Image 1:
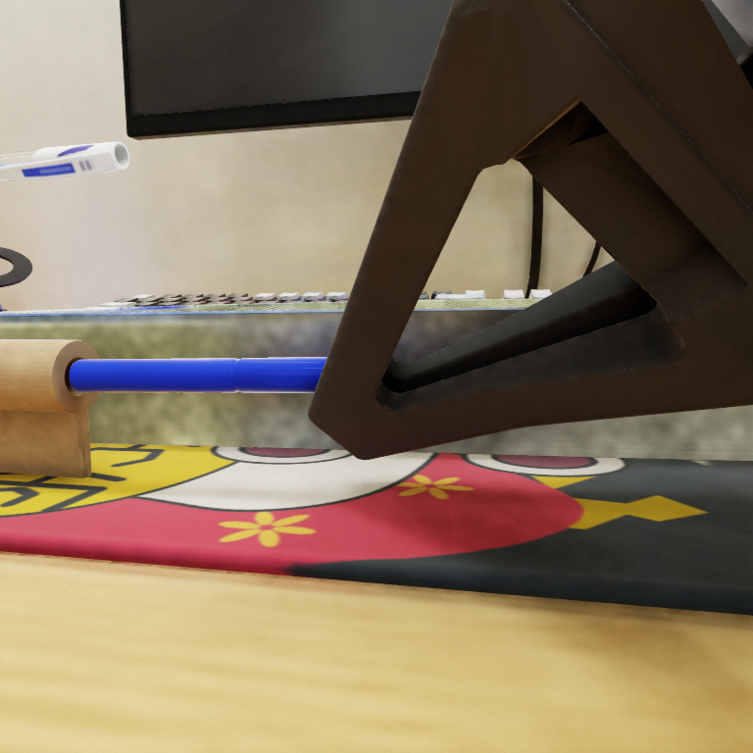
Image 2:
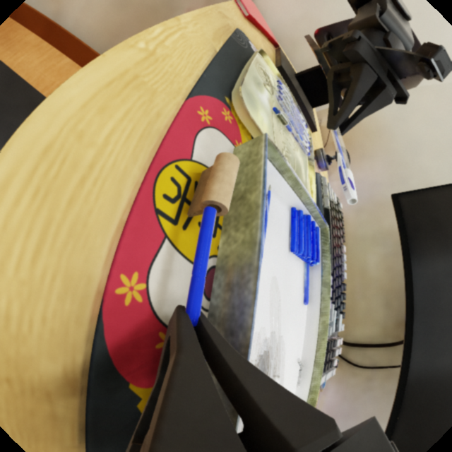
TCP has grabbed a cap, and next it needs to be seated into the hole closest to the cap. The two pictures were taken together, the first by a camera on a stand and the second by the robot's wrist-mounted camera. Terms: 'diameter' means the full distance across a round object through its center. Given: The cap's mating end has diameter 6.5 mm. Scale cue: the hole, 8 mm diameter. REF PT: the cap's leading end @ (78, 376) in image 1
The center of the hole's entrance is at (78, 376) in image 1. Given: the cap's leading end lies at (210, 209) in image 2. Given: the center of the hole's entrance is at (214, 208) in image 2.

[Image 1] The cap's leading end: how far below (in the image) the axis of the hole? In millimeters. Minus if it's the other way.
-0.1
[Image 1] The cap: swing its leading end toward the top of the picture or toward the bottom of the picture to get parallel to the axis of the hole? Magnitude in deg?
Up, 2°
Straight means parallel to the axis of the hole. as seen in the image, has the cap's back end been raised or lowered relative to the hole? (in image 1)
it's been raised.
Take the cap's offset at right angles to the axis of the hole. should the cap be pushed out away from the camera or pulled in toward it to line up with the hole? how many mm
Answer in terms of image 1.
pushed out away from the camera, 2.8 mm
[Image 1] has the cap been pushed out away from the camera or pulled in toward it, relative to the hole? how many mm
pulled in toward the camera, 2.8 mm
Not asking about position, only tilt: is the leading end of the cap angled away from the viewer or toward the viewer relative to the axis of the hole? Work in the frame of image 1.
Toward
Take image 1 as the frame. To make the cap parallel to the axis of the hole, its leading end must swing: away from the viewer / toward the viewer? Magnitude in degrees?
Away, 6°
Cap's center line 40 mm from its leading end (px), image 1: (270, 375)
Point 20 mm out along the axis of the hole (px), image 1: (164, 378)
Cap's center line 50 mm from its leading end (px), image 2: (192, 312)
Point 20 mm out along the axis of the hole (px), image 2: (204, 244)
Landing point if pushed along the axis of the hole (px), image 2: (211, 205)
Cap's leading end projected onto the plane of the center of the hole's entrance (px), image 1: (69, 375)
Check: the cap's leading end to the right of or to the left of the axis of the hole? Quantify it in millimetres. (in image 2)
Left, 1.7 mm
